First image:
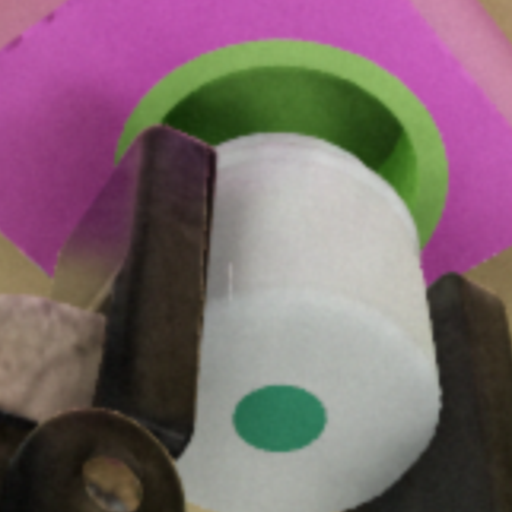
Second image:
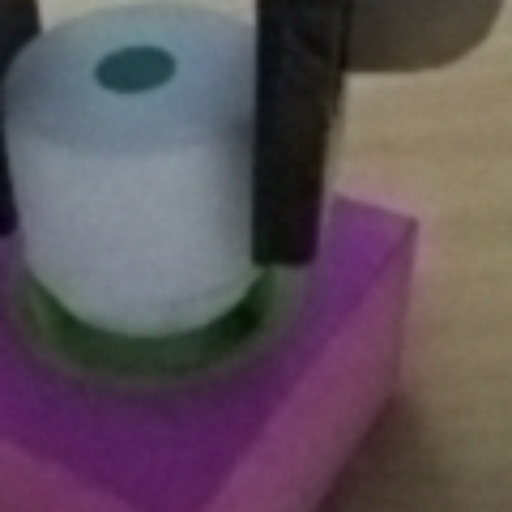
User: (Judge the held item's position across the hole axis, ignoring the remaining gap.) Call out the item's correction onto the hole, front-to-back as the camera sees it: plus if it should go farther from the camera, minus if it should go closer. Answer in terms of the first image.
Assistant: -2.3 mm
